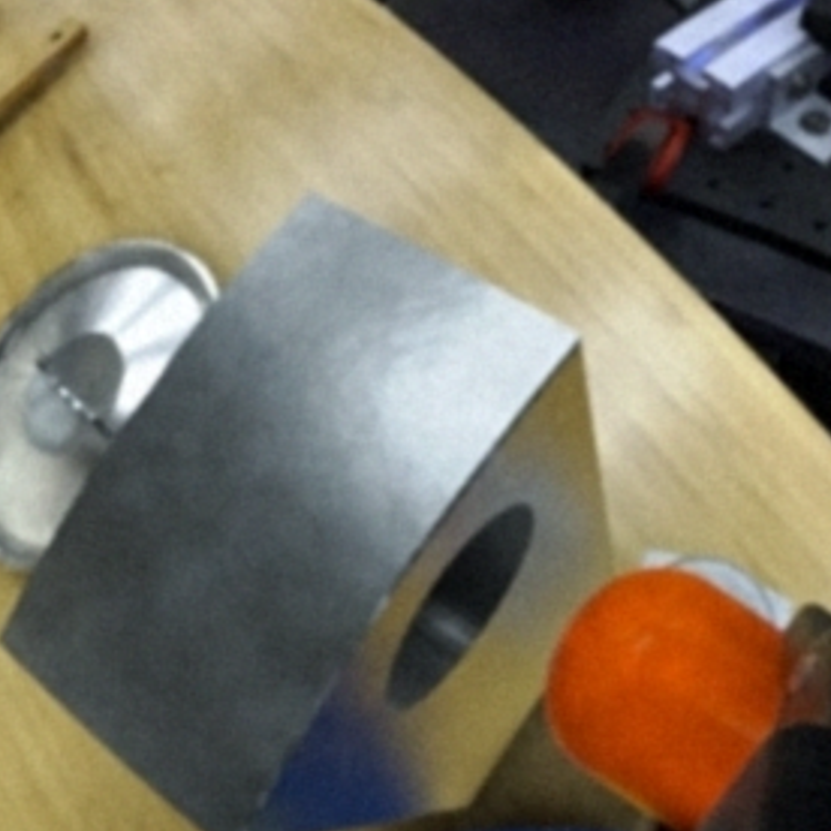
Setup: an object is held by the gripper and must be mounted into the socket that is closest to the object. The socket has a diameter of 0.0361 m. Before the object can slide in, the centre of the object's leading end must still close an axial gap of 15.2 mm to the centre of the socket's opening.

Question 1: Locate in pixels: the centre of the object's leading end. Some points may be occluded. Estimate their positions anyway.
x=570, y=624
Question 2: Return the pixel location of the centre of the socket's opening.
x=462, y=608
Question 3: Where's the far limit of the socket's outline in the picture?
x=488, y=623
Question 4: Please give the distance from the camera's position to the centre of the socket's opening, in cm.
13.0 cm
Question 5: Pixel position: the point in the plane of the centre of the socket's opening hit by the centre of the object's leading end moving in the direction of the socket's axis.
x=485, y=567
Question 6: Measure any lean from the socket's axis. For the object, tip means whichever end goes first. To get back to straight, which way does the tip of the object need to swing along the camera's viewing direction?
Away from the camera
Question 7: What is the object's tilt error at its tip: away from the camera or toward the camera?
The tip is off by 2° toward the camera.
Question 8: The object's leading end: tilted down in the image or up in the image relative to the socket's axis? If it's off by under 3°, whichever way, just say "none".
none
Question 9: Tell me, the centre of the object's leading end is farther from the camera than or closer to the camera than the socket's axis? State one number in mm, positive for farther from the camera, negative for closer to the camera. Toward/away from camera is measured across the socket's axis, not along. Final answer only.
-2.1
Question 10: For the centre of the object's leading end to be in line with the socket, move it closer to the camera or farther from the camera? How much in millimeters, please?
2.1 mm farther
